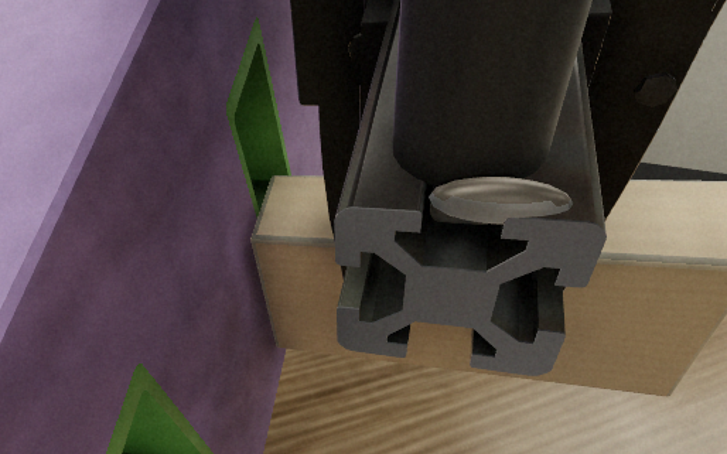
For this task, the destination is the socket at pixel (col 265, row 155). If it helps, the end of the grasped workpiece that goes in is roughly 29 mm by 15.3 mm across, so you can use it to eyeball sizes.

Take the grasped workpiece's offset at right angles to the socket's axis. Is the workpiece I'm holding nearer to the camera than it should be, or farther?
It's farther than it should be.

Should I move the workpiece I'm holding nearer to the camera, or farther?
I should move it nearer.

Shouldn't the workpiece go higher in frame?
Yes

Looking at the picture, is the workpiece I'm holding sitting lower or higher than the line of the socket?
lower

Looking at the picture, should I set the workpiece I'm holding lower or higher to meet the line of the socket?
higher
